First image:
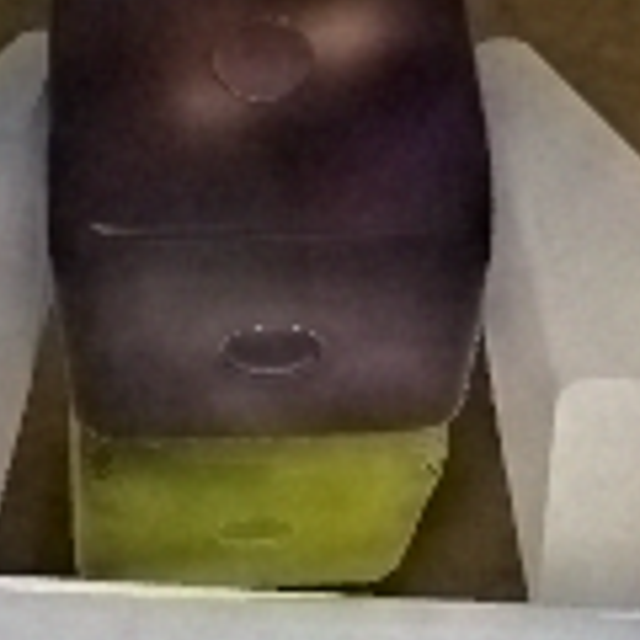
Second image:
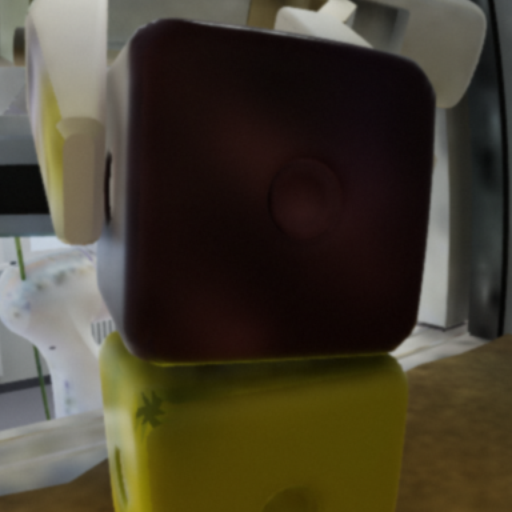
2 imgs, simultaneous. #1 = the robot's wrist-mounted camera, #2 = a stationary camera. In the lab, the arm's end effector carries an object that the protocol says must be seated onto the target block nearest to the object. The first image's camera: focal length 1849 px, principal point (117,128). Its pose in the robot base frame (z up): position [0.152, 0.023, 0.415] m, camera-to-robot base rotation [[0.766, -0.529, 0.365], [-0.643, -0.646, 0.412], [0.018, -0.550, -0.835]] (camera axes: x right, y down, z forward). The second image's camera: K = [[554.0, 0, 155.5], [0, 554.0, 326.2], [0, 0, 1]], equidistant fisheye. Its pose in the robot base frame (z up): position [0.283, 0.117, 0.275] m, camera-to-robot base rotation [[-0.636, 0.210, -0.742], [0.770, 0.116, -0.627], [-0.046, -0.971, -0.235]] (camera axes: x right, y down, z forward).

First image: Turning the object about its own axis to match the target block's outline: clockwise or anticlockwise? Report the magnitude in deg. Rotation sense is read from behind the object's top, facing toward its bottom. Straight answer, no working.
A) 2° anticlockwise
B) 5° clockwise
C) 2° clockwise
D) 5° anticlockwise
A
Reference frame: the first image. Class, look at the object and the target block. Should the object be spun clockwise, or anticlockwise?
anticlockwise
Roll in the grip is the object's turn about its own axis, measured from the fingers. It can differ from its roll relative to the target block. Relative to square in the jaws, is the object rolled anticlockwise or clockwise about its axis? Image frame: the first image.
Anticlockwise
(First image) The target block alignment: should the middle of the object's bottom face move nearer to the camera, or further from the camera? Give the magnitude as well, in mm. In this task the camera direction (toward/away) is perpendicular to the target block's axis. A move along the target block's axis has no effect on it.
0 mm
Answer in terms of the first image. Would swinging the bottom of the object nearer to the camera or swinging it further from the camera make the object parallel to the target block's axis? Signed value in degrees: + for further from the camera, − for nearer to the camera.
2
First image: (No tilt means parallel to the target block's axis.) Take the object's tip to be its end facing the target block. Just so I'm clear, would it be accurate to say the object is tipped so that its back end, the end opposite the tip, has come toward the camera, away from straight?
No
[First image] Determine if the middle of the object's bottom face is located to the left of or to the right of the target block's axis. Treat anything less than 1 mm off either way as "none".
none
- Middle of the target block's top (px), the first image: (251,297)
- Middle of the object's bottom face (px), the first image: (256,285)
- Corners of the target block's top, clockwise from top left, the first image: (74,157), (398,147), (445,450), (87,463)
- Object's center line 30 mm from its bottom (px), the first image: (261,98)
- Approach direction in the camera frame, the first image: [-0.02, 0.55, 0.83]
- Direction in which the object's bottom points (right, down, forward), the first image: [0.05, 0.59, 0.80]
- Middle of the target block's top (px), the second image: (240,339)
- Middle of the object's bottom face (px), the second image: (237,323)
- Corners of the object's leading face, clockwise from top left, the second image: (97,297), (297,294), (415,358), (132,375)
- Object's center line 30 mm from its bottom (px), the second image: (249,100)
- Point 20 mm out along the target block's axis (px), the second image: (236,192)
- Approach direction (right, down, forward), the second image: [0.05, 0.97, 0.24]
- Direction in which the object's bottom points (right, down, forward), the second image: [-0.03, 0.96, 0.27]
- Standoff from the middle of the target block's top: 2 mm
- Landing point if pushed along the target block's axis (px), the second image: (237,340)
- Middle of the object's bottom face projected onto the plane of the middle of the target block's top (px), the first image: (254,296)
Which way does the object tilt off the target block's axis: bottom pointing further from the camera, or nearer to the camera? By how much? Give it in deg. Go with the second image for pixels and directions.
Further, 2°
